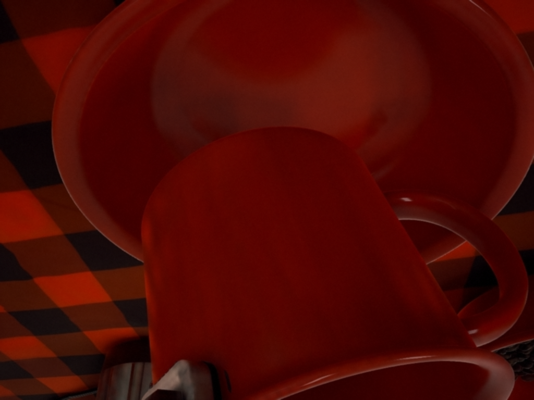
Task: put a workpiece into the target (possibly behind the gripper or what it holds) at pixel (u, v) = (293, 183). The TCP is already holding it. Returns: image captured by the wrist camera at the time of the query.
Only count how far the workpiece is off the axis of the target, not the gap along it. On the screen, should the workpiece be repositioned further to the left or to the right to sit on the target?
It should be repositioned further to the right.
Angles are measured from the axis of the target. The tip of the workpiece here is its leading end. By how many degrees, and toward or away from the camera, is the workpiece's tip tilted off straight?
3 degrees, away from the camera.
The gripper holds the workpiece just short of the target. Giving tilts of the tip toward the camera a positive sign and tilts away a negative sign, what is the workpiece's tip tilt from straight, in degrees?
-3°
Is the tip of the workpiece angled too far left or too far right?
Too far left
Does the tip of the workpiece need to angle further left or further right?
Further right
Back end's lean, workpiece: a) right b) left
a
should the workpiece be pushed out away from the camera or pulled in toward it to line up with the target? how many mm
pulled in toward the camera, 3 mm
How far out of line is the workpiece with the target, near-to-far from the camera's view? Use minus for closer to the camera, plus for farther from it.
+3 mm
